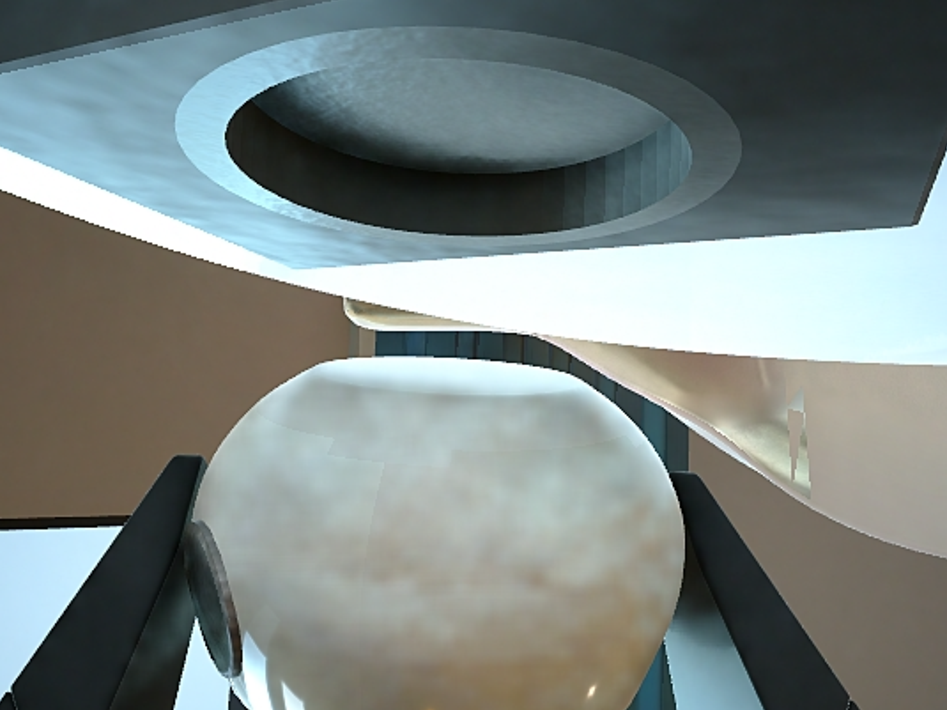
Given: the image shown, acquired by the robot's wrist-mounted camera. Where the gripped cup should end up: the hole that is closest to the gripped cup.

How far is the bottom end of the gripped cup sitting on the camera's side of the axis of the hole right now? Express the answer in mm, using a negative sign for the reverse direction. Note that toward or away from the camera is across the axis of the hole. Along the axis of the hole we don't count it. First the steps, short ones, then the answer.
Leading end at (447, 372), hole at (458, 171)
Gap along the axis ≈ 28.4 mm
Pushed straight in, it lands at (456, 171)
Its miss has a component of 0.1 px nearer to the camera
Scale that way ≈ 2.6 px/mm
Offset = 0.1 / 2.6 = 0.0 mm
=> 0.0
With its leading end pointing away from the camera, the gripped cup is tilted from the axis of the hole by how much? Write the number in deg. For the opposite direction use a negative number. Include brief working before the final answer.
If it were straight, the gripped cup would be seen about 83° from end-on
It's seen about 97° from end-on
Its back end leans 97 - 83 = 14° further from the camera, so its leading end points nearer to the camera
=> -14
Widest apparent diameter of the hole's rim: 466 px
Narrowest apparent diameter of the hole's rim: 176 px
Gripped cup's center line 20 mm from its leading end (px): (440, 514)
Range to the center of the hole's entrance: 11.9 cm
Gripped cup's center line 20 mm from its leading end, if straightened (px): (440, 521)
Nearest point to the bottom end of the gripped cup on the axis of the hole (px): (449, 372)
